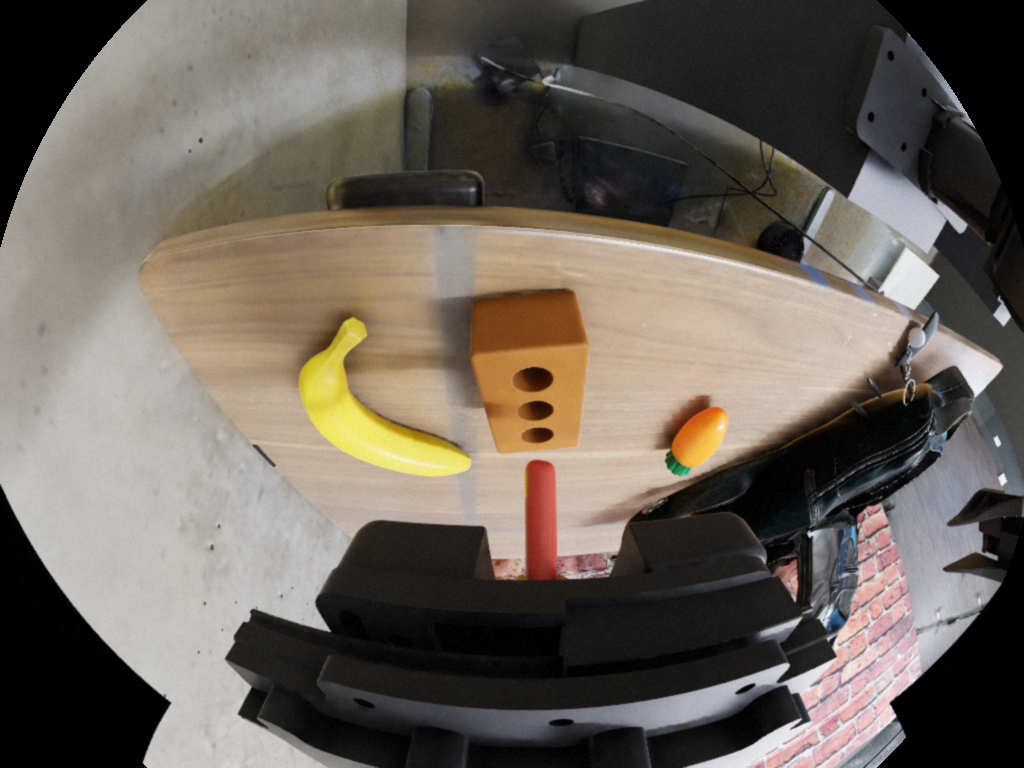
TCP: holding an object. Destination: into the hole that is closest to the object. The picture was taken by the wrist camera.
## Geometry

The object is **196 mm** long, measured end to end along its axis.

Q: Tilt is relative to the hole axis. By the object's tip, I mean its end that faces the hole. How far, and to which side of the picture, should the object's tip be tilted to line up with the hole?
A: 8° to the left
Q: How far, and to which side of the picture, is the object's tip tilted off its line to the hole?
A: 8° to the right
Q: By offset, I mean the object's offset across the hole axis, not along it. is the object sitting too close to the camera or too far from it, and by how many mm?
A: too close to the camera, 4 mm
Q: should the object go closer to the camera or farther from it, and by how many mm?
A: farther from the camera, 4 mm
